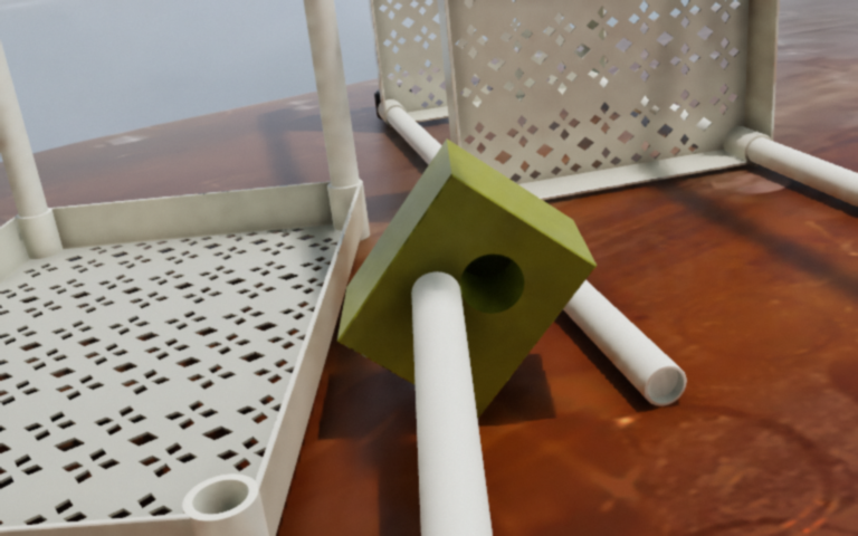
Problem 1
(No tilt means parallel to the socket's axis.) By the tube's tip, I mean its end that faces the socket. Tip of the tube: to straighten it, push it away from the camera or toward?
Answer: Away

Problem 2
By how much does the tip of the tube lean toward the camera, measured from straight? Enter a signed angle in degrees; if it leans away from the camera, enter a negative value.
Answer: 8.6°

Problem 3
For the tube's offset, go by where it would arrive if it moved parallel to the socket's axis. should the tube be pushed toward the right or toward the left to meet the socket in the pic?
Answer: toward the right

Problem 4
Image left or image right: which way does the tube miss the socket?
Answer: Image left

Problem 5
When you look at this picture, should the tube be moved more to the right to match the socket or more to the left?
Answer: right

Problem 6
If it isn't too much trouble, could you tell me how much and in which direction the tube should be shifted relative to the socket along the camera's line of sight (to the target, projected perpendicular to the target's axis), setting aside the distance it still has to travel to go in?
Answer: 3 mm away from the camera

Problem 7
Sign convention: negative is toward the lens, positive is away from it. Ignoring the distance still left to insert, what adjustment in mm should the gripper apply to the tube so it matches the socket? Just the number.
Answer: 3

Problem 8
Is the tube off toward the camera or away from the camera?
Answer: toward the camera
